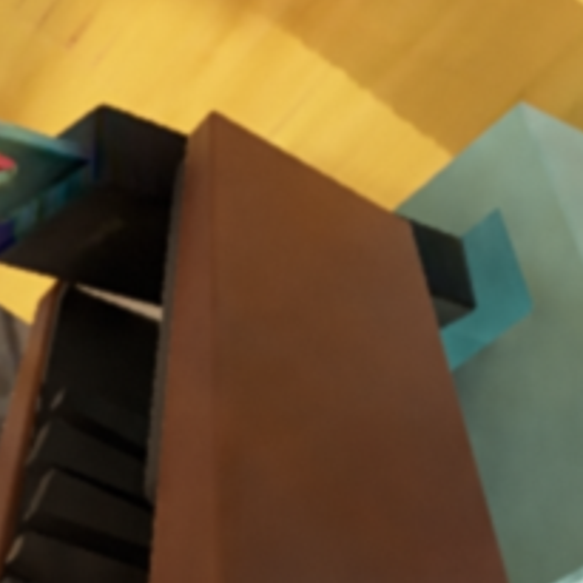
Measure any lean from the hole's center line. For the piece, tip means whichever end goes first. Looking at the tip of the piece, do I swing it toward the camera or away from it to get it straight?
Toward
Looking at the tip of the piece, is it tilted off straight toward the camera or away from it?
Away
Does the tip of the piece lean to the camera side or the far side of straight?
It leans to the far side, by 1.6°.
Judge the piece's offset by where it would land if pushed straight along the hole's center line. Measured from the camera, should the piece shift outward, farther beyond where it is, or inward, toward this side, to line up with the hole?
Inward
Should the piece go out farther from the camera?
No
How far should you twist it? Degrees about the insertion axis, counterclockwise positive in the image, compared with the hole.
+6.6
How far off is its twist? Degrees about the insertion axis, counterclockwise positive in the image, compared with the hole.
-6.6
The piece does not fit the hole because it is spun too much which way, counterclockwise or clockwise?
clockwise
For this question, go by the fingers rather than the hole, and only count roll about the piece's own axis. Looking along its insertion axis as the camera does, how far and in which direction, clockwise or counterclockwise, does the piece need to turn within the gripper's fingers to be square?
It needs to turn 10.7° counterclockwise in the fingers.
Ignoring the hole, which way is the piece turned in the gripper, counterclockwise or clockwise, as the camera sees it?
It's turned clockwise in the gripper.
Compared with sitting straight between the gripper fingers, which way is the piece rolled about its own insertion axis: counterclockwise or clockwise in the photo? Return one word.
clockwise
